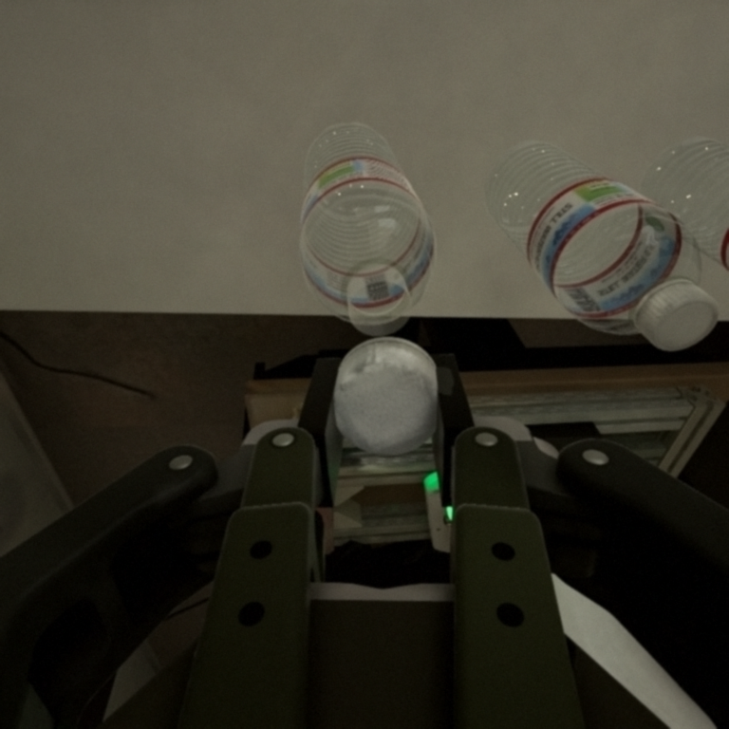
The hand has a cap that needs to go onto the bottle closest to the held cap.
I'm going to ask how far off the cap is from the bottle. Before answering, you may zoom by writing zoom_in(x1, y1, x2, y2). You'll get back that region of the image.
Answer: zoom_in(240, 140, 570, 470)
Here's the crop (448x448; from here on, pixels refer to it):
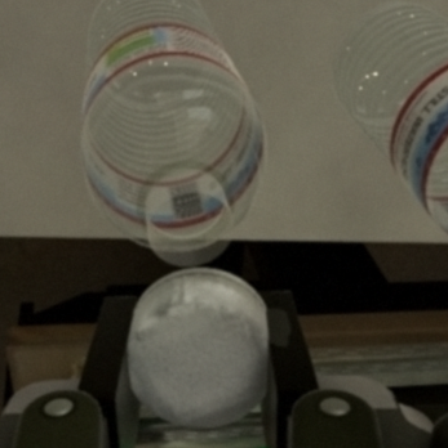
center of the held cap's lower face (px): x=200, y=331
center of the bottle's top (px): x=185, y=207
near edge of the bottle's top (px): x=176, y=162
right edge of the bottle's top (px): x=234, y=197
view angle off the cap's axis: 29°
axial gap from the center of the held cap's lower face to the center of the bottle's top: 67.9 mm
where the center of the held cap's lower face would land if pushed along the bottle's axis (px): x=171, y=179
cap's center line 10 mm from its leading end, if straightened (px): x=207, y=365
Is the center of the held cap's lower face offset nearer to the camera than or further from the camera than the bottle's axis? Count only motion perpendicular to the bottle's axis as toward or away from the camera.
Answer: nearer
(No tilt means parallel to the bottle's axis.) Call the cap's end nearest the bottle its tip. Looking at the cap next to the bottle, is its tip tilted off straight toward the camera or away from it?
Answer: Its tip is tilted off away from the camera.
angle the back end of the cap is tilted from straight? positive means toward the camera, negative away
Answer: +14°
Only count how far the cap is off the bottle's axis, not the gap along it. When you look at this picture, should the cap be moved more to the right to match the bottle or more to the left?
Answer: right
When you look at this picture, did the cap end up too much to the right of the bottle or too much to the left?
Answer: left
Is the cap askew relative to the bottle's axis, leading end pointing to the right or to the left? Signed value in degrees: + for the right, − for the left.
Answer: 7
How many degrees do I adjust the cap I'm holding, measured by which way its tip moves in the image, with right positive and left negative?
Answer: -7°
